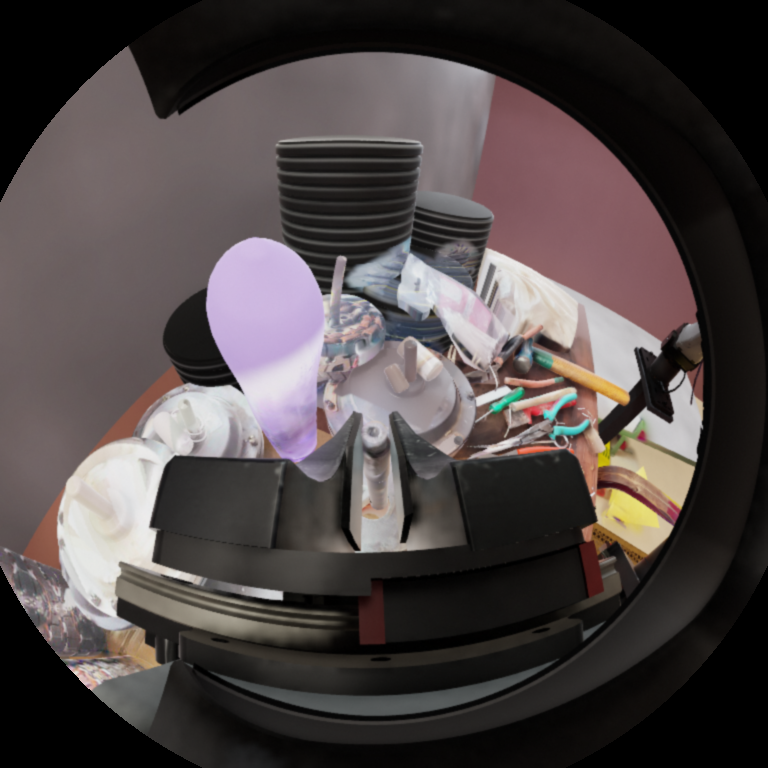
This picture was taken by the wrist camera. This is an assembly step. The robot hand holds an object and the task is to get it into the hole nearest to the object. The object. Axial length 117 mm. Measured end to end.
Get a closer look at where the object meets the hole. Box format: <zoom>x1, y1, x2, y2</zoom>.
<zoom>340, 450, 440, 550</zoom>
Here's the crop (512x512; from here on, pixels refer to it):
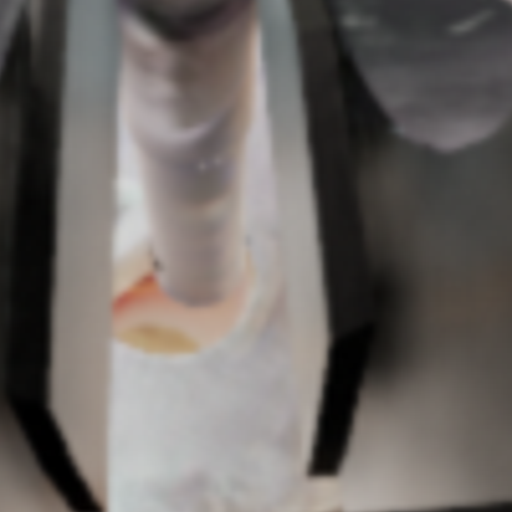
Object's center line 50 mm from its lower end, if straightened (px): (222, 157)

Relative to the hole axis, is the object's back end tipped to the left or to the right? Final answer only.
Left

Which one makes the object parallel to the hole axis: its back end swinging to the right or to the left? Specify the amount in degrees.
Right, 4.3°
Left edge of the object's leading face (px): (155, 259)
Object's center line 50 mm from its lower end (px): (192, 161)
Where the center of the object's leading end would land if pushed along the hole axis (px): (198, 272)

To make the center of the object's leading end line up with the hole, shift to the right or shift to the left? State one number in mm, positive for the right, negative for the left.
-4.6

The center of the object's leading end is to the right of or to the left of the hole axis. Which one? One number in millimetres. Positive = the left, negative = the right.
-4.6
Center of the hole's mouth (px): (168, 274)
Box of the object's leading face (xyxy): [154, 225, 243, 308]
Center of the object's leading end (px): (199, 266)

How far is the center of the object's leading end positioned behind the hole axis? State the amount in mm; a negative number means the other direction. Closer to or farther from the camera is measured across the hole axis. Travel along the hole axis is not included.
+1.2

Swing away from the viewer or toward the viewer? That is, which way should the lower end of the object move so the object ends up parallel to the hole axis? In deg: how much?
Toward, 1.5°
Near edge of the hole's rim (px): (153, 355)
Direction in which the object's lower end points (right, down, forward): [0.00, 0.63, 0.78]
